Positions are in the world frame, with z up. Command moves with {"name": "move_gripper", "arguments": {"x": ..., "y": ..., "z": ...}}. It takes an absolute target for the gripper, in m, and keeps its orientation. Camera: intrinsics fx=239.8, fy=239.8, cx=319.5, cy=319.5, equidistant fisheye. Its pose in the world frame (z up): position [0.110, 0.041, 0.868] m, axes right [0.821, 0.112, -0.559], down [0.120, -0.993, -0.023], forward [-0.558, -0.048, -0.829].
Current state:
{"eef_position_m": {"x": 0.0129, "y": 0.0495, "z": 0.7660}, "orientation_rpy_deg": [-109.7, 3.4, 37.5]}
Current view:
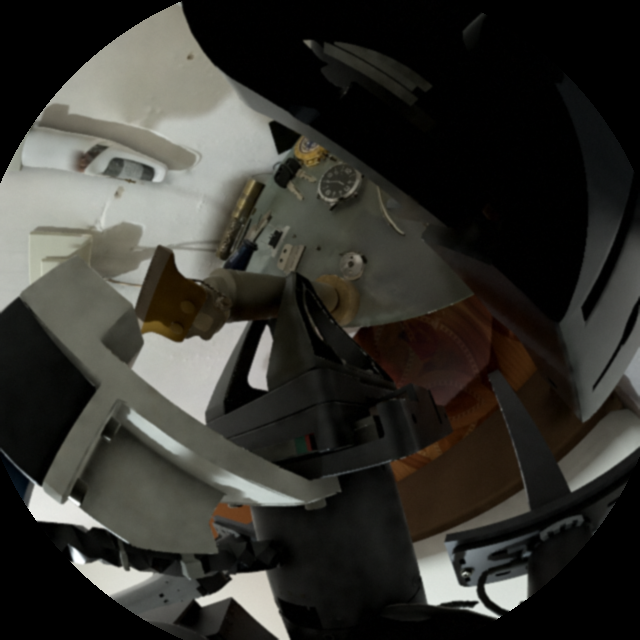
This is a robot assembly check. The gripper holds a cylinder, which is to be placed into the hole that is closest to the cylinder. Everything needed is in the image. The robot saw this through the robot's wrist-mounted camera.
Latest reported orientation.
[-109.7, 3.4, 37.5]
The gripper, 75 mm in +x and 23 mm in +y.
{"name": "move_gripper", "arguments": {"x": 0.0879, "y": 0.0725, "z": 0.7660}}
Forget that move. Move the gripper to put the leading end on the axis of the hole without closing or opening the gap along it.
{"name": "move_gripper", "arguments": {"x": 0.0110, "y": 0.0482, "z": 0.7660}}
